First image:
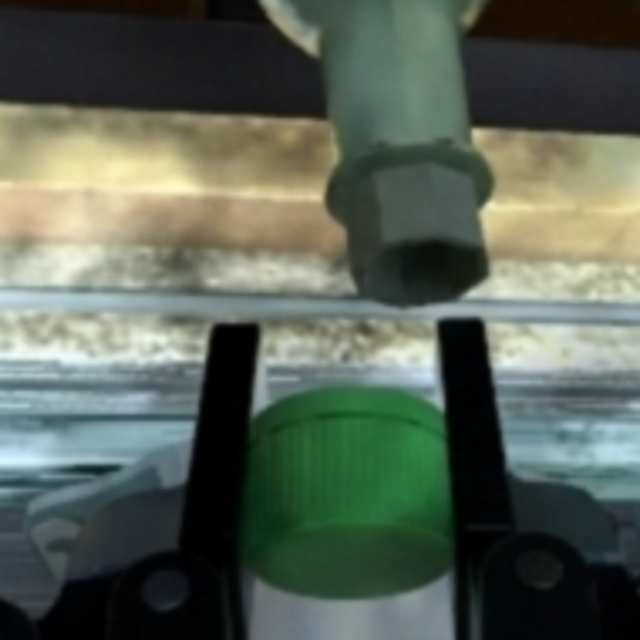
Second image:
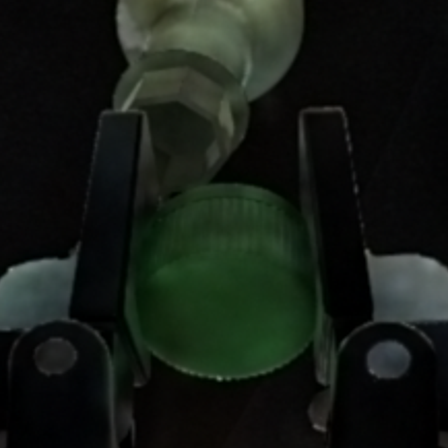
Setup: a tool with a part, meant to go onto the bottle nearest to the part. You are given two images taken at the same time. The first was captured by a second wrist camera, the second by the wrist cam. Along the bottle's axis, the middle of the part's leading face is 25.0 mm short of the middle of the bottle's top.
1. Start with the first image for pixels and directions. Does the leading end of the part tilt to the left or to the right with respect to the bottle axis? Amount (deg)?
right, 3.5°
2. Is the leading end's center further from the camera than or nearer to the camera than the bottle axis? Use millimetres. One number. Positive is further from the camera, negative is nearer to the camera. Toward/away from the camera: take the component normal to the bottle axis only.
-6.3
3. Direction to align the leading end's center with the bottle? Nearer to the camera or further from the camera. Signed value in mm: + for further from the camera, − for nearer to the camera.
6.3
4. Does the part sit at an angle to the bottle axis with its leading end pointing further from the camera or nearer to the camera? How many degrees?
further, 2.7°
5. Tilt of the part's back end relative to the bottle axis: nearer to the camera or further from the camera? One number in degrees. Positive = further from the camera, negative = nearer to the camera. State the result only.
-2.7
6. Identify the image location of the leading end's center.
(349,434)
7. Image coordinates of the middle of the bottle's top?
(421,273)
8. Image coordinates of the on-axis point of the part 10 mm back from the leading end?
(351,515)
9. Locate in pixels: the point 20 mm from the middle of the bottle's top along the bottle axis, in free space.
(440,406)
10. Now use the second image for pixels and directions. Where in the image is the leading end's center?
(228,252)
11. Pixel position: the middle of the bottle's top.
(169,145)
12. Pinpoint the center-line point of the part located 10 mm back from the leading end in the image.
(226,294)
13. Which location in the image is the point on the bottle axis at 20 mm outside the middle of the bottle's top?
(149,204)
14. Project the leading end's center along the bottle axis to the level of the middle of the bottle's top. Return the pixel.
(240,171)
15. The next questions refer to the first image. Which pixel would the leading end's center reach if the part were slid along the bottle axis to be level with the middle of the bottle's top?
(334,260)
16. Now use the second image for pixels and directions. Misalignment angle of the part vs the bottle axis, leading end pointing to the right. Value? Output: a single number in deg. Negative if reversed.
-4.1
